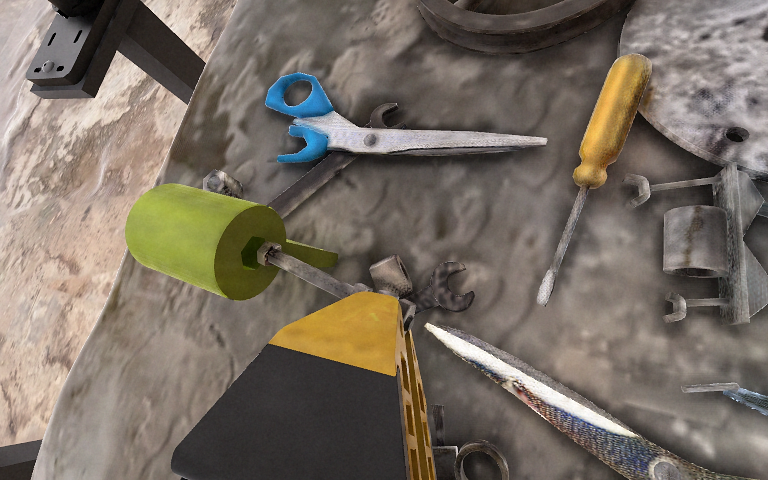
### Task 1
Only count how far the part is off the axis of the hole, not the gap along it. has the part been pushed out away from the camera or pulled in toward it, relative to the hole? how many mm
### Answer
pushed out away from the camera, 3 mm

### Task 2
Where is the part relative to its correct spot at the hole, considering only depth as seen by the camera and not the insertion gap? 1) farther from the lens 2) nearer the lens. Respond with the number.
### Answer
1

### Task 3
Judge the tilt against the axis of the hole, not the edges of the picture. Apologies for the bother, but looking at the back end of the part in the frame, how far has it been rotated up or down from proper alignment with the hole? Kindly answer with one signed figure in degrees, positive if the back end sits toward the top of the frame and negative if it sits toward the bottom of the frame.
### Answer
-8°

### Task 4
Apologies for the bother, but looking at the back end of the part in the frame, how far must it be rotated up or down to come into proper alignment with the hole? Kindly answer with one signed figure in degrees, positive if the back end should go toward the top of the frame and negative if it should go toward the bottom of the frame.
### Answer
+8°

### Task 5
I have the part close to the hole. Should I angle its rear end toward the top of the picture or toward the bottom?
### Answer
Top

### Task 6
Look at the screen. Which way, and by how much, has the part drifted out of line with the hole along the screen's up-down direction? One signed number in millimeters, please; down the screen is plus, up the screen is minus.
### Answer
-2 mm

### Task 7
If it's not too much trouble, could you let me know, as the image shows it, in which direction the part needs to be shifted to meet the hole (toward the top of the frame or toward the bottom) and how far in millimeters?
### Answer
Toward the bottom of the frame, 2 mm
